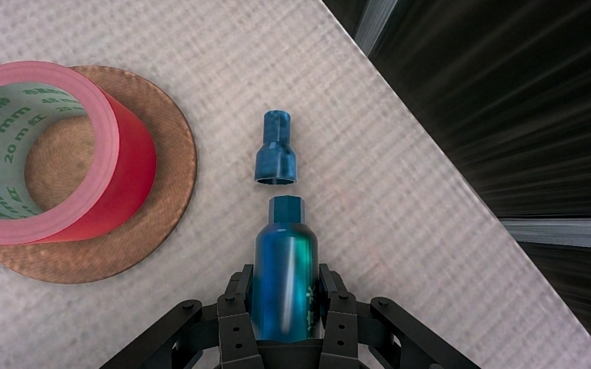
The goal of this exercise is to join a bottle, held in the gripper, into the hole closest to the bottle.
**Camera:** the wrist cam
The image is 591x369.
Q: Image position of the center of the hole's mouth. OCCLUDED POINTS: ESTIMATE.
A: (275, 181)
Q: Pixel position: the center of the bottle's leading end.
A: (286, 200)
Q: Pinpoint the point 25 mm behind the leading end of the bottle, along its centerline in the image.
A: (286, 238)
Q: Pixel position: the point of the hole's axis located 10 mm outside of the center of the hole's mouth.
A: (275, 196)
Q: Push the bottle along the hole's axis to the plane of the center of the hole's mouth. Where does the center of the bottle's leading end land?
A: (287, 181)
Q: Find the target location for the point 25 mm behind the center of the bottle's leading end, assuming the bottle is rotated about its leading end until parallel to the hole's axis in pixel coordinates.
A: (286, 238)
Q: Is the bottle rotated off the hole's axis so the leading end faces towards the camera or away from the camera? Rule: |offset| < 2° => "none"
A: away
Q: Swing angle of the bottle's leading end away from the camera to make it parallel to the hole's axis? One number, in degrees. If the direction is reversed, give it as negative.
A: -12
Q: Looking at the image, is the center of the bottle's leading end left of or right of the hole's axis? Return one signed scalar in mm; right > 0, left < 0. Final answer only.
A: 7.7
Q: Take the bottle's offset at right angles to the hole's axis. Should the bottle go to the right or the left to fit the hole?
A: It should go to the left.
